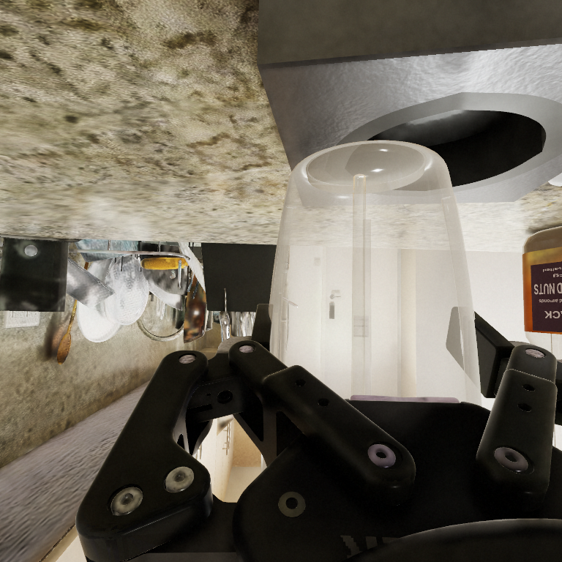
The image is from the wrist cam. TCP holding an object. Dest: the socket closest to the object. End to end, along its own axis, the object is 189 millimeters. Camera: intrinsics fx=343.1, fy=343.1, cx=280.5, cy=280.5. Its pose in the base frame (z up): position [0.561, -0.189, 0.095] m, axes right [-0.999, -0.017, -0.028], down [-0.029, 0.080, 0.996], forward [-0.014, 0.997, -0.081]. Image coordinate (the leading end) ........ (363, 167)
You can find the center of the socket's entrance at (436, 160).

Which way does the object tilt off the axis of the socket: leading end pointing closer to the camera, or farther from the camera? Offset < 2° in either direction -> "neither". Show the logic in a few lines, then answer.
If it were straight, the object would be seen about 67° from end-on
It's seen about 70° from end-on
Its rear end leans 70 - 67 = 3° farther from the camera, so its leading end points closer to the camera
Final answer: Closer
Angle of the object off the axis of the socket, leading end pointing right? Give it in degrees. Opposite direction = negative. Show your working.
Leading end at (363, 167)
50 mm back along its center line: (364, 278)
If it were straight, that would be at (362, 278)
The difference has a component of 0.6 px right
At about 2.32 px/mm, that's 0.6 / 2.32 = 0.3 mm
Its rear end leans asin(0.3 / 50) = 0° that way
Final answer: 0
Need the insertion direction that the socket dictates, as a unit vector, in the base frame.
[0.00, 0.00, -1.00]
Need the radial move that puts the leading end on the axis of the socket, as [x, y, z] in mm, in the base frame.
[-30.0, -5.9, 0.0]
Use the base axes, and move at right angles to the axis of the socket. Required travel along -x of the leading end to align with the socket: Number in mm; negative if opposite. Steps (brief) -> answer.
Move right ≈ 30.2 mm, along [-0.94, -0.34, 0.00]
Move farther from the camera ≈ 4.6 mm, along [-0.34, 0.94, 0.00]
x: 30.2 × -0.94 + 4.6 × -0.34 = -30.0 mm
Final answer: 30.0
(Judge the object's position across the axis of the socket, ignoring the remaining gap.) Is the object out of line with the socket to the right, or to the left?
left
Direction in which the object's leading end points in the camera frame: [0.01, -1.00, 0.04]
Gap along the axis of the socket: 1.7 mm
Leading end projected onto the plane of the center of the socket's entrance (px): (363, 164)
